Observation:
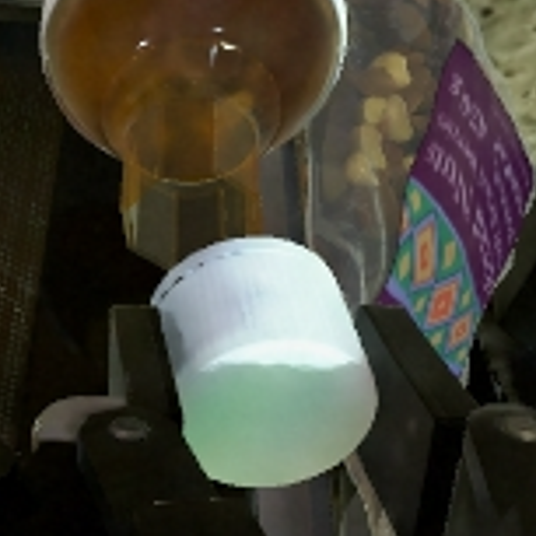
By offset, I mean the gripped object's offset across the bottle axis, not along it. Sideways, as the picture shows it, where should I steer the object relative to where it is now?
Further left
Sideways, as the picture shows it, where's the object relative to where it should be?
Too far right
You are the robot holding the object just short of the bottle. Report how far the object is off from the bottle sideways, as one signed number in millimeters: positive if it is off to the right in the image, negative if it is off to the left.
+8 mm
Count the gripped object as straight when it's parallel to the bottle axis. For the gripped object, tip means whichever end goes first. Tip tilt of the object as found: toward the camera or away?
As found, the tip is tilted 5° away from the camera.
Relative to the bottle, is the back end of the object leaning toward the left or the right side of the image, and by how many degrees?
Toward the right side, 5 degrees
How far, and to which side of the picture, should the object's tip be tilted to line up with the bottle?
5° to the right
